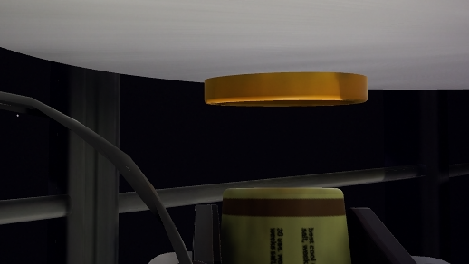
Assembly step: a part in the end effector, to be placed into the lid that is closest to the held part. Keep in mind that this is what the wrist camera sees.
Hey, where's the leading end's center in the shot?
(281, 188)
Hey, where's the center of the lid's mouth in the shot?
(283, 102)
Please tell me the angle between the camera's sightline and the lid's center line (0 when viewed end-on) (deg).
87
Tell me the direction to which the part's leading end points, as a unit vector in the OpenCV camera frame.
[0.00, -0.98, 0.18]
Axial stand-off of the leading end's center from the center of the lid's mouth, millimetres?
27 mm
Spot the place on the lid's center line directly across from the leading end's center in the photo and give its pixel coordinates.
(284, 189)
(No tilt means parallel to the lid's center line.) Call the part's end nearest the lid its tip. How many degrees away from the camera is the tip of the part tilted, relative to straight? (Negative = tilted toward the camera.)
7°
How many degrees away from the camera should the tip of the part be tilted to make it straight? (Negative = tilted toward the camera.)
-7°
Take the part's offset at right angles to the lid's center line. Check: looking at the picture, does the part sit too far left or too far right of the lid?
Too far left
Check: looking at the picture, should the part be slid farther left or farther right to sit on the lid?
Farther right
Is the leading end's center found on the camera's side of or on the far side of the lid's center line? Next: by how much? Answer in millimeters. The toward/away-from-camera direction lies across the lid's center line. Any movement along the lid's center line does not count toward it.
Unclear from this view: somewhere between 9 mm to the camera's side and 19 mm to the far side. I'd look again from closer, or from another side.
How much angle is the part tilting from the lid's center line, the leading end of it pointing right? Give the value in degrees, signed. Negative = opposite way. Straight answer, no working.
-2
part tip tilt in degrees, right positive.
-2
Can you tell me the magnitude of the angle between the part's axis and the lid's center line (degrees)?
8
